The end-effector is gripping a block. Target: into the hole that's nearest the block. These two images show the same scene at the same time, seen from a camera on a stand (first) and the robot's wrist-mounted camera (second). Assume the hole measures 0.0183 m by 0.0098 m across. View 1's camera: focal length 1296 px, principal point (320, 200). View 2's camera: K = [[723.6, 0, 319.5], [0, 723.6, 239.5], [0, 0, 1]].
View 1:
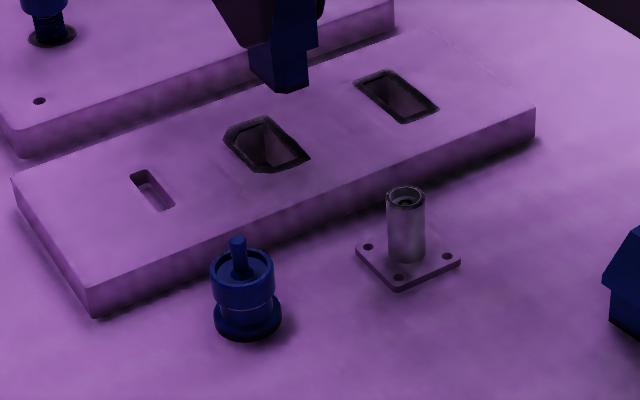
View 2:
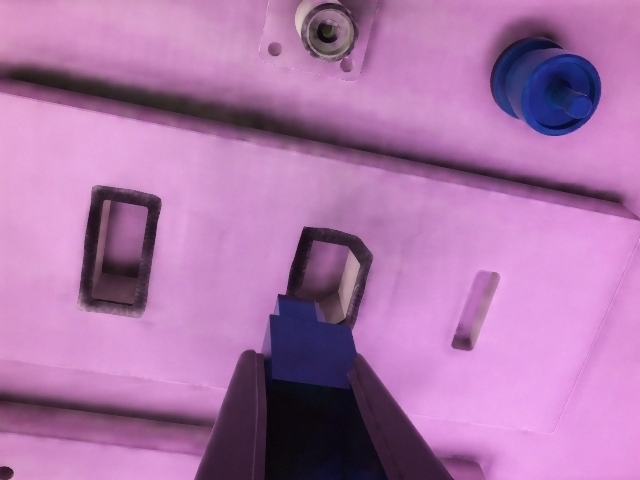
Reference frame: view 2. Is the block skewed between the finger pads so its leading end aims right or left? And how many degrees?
0°
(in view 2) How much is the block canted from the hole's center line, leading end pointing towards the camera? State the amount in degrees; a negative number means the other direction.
0
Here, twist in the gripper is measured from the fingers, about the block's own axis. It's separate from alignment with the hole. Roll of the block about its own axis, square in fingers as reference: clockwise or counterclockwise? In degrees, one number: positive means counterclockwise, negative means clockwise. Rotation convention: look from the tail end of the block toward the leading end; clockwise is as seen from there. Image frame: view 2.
-9
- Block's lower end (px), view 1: (277, 75)
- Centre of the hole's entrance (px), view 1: (262, 146)
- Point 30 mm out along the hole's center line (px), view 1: (249, 35)
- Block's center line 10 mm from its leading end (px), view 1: (273, 38)
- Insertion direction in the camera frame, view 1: [0.07, 0.79, 0.61]
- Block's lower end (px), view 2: (291, 342)
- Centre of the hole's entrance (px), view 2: (327, 289)
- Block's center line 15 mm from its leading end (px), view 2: (297, 398)
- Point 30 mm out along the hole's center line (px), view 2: (349, 387)
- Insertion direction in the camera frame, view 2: [-0.10, -0.41, 0.91]
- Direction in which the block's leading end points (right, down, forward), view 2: [-0.09, -0.41, 0.91]
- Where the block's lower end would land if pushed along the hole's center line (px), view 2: (286, 295)
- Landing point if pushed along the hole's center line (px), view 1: (282, 131)
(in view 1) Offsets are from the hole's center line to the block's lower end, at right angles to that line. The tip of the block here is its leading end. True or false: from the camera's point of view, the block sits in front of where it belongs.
False
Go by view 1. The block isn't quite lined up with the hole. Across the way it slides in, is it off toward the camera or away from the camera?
away
